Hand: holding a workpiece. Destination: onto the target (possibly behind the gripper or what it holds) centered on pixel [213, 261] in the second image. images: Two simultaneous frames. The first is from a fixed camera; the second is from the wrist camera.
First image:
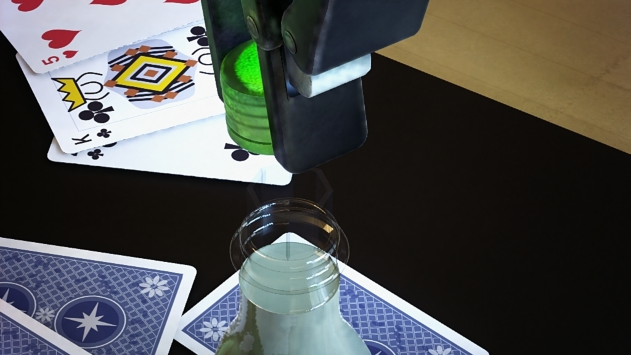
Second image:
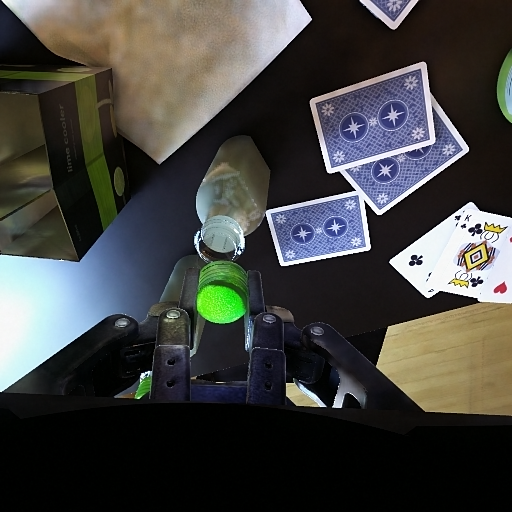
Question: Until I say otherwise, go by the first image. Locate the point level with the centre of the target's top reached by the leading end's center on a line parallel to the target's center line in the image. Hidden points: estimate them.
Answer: (281,169)
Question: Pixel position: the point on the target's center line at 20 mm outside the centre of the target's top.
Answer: (290,126)
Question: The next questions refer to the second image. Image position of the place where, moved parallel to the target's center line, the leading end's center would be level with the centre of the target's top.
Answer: (226,266)
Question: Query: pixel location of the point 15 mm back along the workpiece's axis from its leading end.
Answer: (222,299)
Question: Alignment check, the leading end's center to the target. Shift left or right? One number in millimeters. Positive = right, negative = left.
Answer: -7.4
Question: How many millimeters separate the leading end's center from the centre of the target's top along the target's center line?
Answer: 14.9 mm
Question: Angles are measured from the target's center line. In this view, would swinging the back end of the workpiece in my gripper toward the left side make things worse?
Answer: No
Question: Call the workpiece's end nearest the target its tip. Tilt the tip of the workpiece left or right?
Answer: Right
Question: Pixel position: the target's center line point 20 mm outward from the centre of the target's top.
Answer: (206,284)
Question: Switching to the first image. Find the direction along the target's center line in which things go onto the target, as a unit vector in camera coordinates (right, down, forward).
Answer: [-0.01, 0.73, 0.68]
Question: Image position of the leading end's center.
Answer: (281,122)
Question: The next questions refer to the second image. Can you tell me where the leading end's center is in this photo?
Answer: (222,282)
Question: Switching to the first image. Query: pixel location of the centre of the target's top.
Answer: (289,189)
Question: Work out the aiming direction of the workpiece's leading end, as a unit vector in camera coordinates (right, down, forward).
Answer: [0.10, 0.78, 0.62]
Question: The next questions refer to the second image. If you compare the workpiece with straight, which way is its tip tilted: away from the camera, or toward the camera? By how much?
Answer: Away from the camera, 4.4 degrees
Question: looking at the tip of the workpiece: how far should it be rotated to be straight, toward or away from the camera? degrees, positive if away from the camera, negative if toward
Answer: -4.4°
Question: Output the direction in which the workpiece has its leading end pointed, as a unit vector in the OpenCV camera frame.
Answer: [-0.05, -0.49, 0.87]
